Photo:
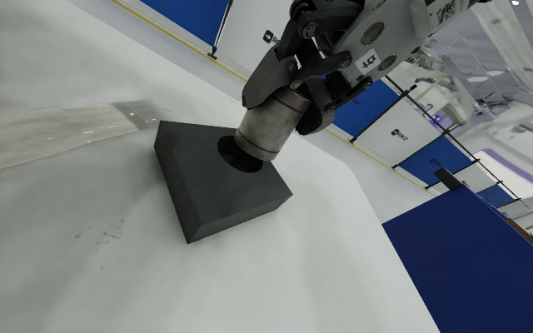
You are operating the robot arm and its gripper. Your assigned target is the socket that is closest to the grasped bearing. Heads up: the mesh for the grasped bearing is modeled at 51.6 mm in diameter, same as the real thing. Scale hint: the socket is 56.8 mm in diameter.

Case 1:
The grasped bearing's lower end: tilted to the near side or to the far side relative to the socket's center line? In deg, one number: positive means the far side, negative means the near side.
-8

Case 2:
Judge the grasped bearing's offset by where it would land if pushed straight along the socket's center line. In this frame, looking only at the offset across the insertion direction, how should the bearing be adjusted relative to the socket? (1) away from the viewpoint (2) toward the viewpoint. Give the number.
2

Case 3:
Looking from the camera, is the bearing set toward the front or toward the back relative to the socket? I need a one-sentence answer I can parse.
It is set toward the back.

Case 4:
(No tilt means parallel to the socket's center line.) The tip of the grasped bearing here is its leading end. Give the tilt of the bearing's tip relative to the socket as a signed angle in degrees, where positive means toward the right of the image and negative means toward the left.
+6°

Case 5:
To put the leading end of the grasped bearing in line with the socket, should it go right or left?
Left

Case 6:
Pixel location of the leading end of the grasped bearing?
(255, 146)

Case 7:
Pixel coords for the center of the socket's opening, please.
(241, 153)

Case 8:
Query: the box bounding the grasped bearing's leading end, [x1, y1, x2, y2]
[234, 133, 275, 161]

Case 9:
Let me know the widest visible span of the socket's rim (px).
51 px

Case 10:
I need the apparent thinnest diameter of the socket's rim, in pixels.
29 px

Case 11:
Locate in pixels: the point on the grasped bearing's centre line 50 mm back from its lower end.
(277, 106)

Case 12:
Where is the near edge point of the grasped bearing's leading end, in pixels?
(249, 155)

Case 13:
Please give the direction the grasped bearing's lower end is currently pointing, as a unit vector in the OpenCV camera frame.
[-0.48, 0.76, 0.45]

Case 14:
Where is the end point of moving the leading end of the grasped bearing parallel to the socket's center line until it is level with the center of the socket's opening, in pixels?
(249, 154)

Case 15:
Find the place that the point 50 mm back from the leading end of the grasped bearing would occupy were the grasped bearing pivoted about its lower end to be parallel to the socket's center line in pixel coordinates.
(281, 110)
